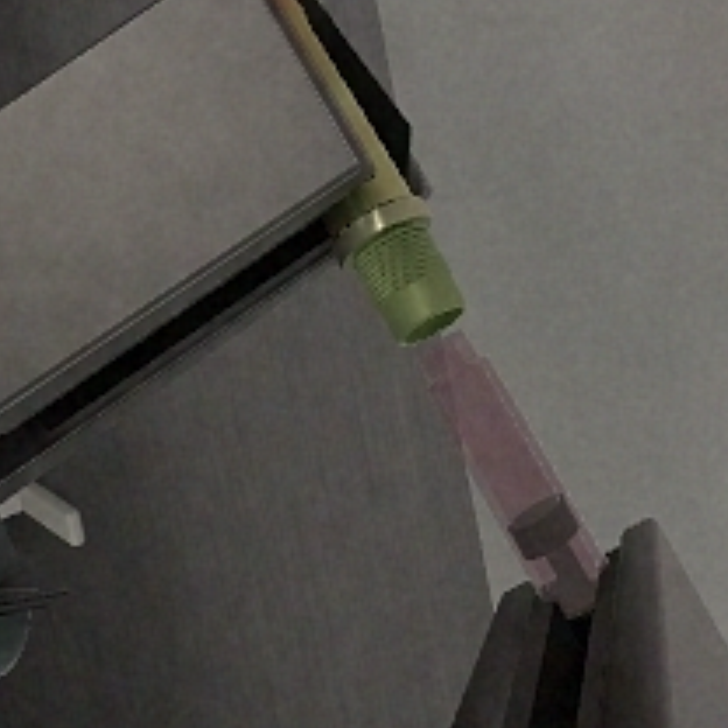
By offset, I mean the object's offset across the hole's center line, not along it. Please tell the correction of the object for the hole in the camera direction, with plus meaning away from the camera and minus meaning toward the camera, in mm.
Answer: +5.4 mm
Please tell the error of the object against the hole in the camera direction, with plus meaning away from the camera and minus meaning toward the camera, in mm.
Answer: -5.4 mm
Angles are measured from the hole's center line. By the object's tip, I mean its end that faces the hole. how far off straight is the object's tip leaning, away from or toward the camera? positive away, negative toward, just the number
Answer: -20.7°
